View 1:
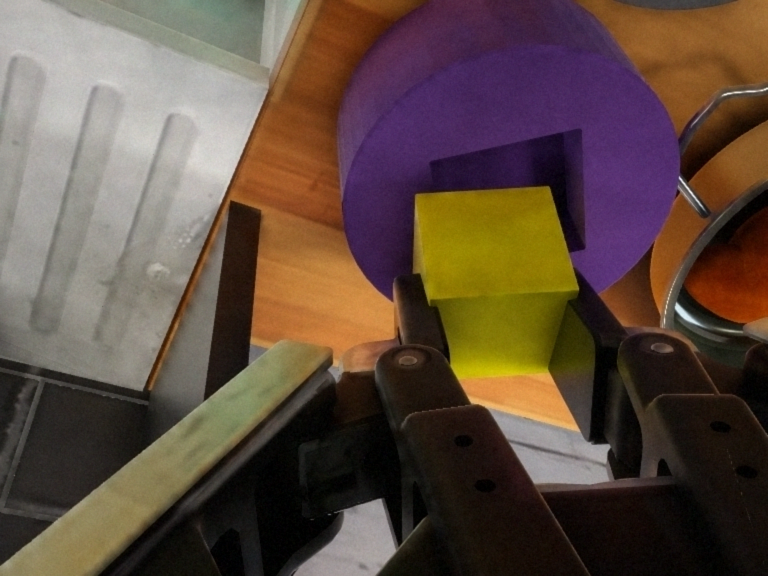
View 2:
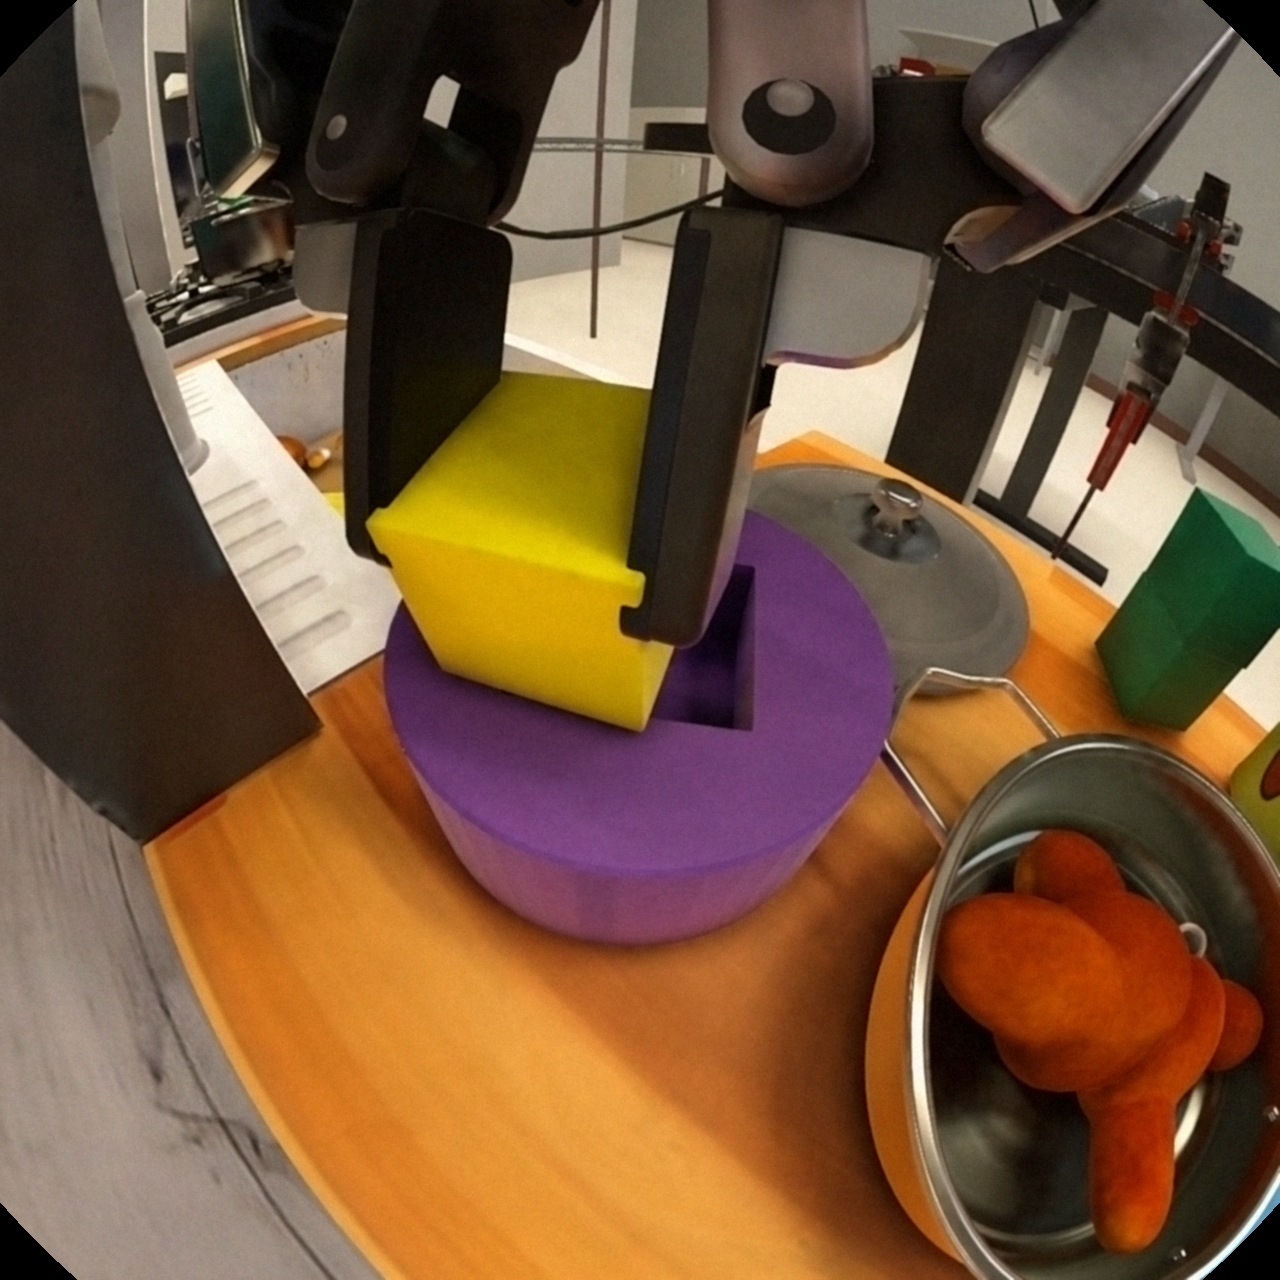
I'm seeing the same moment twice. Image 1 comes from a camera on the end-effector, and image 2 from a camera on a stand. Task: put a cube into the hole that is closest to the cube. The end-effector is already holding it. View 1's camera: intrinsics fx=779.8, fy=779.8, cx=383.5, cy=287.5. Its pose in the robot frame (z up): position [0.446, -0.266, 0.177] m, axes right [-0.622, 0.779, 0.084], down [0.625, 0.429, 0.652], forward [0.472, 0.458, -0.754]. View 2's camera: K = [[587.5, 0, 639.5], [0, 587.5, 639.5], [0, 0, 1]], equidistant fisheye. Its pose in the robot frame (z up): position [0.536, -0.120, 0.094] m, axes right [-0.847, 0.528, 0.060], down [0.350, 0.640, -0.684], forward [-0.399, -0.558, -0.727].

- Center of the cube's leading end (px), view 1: (476, 236)
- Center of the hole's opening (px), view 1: (511, 207)
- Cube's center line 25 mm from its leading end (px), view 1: (494, 325)
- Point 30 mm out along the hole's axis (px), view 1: (542, 294)
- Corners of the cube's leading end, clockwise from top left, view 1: (415, 193), (549, 186), (530, 273), (412, 280)
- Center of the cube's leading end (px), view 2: (578, 612)
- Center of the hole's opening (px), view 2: (643, 622)
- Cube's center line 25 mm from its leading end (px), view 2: (556, 475)
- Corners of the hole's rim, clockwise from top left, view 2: (561, 539), (755, 566), (753, 732), (501, 693)
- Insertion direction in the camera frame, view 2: [-0.06, 0.68, 0.73]
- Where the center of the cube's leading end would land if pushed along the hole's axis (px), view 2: (578, 629)
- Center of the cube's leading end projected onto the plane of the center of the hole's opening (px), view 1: (474, 227)
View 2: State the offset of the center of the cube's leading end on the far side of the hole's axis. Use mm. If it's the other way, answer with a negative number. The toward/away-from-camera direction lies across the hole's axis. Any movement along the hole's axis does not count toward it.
-2
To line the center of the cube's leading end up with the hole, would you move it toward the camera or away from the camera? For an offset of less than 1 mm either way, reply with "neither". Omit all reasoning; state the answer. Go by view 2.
Away
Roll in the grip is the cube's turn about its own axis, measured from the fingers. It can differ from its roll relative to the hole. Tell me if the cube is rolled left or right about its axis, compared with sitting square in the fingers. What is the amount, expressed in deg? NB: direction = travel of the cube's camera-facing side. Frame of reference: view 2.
0 degrees
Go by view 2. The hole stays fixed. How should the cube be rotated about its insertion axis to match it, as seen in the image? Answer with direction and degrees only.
counterclockwise 10 degrees
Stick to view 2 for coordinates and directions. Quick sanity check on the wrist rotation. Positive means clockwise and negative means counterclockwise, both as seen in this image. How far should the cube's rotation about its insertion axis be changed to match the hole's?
-10°
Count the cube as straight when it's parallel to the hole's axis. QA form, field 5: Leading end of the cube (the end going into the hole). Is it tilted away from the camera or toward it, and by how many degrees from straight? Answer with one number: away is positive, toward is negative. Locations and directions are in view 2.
10°
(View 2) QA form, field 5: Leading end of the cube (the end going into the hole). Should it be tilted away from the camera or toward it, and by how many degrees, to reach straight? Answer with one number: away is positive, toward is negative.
-10°
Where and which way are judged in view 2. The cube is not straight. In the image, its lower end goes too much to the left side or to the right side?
right
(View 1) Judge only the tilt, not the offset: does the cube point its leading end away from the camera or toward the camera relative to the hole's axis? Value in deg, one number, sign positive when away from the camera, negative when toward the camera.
-10
